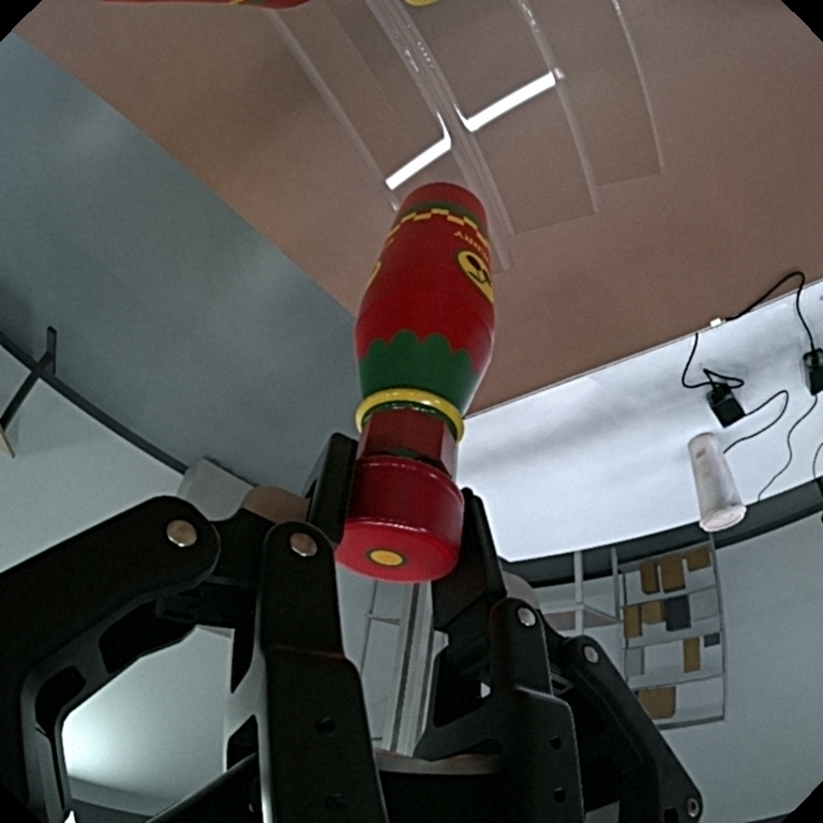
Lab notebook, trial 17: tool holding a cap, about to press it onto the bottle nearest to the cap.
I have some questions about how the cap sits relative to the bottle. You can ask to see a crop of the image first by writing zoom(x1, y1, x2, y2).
zoom(290, 340, 540, 590)
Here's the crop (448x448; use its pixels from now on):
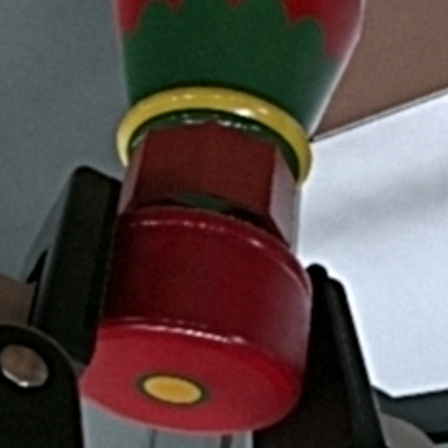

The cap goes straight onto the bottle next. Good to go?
No. Swing the cap's rear end 9° away from the camera, pivoting on its leading end. Shift the cap 6.9 mm away from the camera. Then guide it straight on.
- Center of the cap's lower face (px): (193, 280)
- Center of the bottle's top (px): (200, 237)
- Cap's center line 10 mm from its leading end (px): (182, 336)
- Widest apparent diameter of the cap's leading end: 235 px
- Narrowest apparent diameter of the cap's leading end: 132 px
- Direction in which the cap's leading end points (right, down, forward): [0.13, -0.67, 0.73]
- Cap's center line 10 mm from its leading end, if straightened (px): (183, 340)
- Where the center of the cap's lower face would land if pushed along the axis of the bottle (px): (203, 217)
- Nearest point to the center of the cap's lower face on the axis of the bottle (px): (191, 297)
